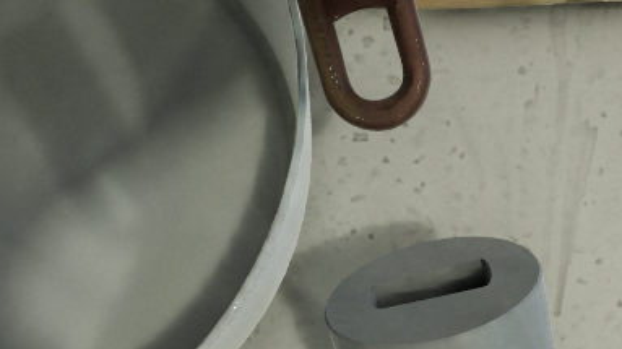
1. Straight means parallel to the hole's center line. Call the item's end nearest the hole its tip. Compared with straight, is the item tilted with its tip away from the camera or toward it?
It's tilted with its tip toward the camera.
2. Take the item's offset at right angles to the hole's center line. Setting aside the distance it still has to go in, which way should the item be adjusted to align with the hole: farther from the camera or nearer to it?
Farther
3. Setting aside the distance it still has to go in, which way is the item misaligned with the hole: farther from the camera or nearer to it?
Nearer
